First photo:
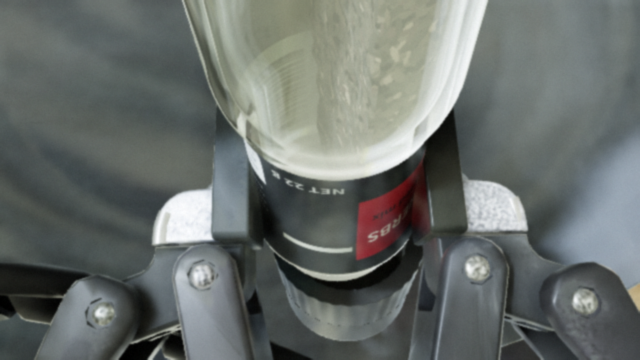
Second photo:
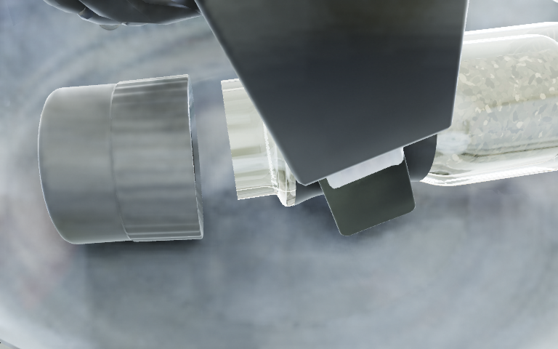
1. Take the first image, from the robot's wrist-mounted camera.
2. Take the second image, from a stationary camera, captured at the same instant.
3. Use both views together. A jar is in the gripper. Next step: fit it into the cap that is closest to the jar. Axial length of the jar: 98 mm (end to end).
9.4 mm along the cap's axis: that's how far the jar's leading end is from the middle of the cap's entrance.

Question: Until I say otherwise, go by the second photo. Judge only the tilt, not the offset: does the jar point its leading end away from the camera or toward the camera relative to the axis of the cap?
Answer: Away

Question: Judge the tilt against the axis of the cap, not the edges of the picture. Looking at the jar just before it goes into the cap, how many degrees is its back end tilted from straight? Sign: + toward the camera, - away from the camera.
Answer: +2°

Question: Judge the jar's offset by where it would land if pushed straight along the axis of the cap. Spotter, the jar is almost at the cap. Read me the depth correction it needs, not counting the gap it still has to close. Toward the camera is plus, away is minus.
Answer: +1 mm

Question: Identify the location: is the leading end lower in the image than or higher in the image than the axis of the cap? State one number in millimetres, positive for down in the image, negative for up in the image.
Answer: -4

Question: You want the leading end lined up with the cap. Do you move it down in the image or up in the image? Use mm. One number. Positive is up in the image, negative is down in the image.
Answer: -4

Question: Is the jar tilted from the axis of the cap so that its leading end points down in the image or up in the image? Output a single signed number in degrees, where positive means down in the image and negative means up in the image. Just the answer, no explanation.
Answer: +4

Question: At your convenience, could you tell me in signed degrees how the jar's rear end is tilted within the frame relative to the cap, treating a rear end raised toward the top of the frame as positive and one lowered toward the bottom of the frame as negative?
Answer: +4°
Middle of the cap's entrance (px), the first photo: x=347, y=233
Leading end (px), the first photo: x=336, y=223
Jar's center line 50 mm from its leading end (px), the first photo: x=336, y=99
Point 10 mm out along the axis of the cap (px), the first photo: x=348, y=214
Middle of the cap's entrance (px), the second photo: x=196, y=156
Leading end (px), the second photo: x=229, y=140
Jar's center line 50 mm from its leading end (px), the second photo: x=401, y=117
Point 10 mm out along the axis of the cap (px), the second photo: x=232, y=154
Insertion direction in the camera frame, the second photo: [-0.99, 0.08, -0.13]
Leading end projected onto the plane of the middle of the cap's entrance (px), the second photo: x=195, y=143
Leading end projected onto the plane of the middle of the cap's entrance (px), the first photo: x=336, y=240

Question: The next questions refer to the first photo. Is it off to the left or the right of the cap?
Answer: left

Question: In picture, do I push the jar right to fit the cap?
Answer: Yes
